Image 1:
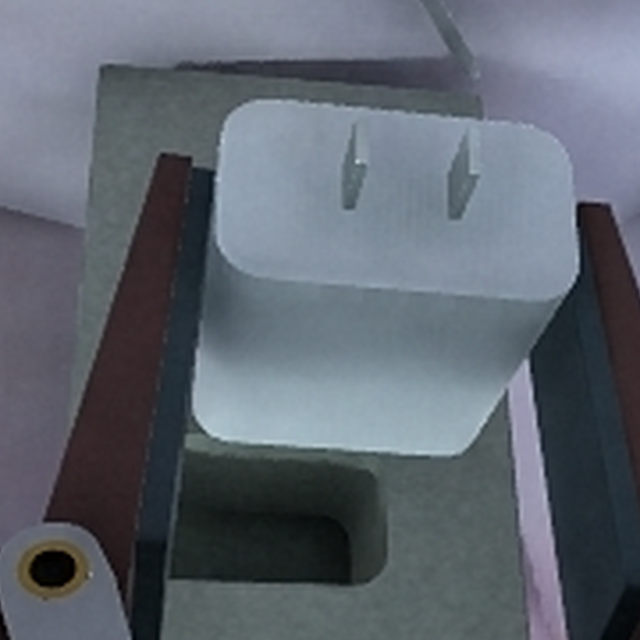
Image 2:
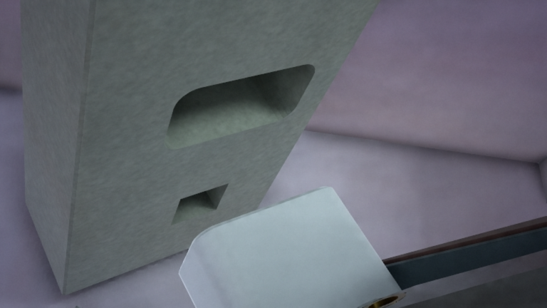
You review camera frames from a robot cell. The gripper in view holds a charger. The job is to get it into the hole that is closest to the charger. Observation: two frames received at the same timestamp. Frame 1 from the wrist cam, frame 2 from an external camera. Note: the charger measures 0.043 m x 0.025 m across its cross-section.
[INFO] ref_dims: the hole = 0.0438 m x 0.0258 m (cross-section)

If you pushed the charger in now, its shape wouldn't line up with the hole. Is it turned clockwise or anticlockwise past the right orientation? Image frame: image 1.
It's turned clockwise past it.
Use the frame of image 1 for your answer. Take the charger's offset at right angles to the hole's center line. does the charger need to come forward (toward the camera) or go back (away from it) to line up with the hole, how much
forward, 12 mm
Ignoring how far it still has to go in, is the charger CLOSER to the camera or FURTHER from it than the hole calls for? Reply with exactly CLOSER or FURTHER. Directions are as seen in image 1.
FURTHER
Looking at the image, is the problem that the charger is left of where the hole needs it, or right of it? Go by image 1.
It's right of it.
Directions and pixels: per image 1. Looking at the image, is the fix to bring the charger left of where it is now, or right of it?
The fix is to bring it left.
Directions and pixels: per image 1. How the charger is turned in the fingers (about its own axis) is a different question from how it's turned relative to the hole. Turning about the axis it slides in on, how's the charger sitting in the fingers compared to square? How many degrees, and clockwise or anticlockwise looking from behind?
2.4 degrees anticlockwise
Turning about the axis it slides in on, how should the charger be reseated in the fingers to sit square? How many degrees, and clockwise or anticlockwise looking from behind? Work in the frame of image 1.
2.4 degrees clockwise
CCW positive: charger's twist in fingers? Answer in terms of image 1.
+2.4°
